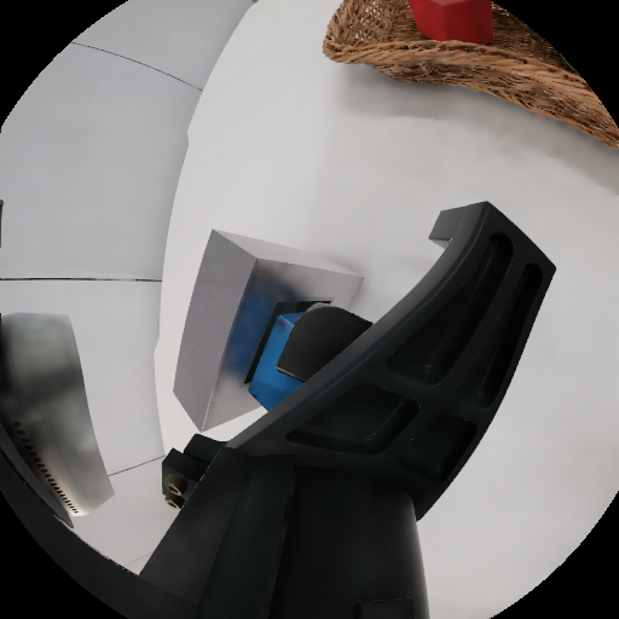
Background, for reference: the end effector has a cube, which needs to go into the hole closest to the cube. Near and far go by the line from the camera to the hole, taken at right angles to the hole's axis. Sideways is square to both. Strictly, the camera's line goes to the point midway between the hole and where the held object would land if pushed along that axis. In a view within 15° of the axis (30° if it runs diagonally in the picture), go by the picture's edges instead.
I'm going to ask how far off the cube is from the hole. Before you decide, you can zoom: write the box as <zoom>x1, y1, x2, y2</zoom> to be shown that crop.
<zoom>220, 270, 370, 420</zoom>
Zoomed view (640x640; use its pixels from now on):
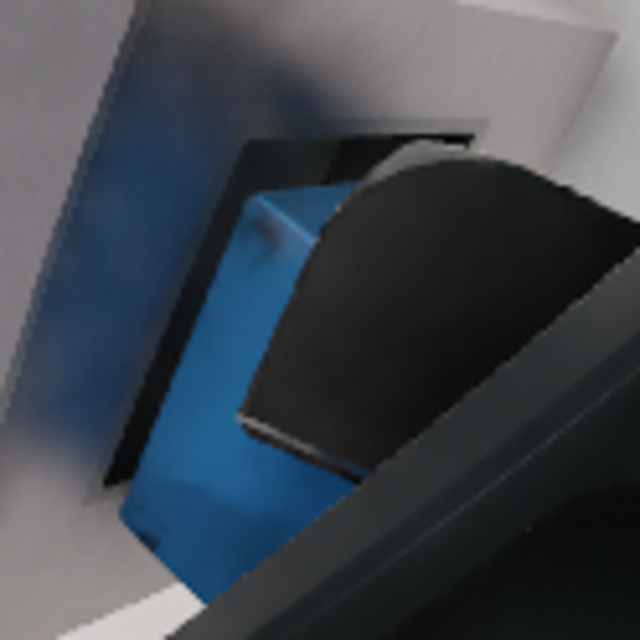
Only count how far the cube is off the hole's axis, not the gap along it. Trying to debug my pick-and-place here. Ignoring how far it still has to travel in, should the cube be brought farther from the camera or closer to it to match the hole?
Closer
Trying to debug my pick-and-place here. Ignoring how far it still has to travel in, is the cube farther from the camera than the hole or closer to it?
Farther
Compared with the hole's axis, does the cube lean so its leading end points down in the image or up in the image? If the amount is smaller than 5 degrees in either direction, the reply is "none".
none
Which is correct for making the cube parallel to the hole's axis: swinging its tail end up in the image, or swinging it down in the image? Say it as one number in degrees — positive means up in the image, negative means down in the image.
-1
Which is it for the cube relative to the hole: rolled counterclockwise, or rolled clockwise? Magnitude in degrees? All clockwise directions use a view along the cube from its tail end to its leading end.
0 degrees
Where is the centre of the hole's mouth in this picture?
(300,301)
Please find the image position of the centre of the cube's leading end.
(301,334)
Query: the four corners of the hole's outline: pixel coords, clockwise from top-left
(243,139), (476,132), (336,404), (100,490)
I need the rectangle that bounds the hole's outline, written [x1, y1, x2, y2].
[100, 132, 476, 490]
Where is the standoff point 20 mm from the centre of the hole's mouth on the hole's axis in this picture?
(411,392)
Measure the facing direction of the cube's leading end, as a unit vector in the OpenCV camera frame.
[-0.73, -0.51, 0.46]
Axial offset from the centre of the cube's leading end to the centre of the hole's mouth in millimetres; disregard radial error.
2 mm
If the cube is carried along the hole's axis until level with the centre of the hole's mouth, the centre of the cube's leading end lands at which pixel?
(293,328)
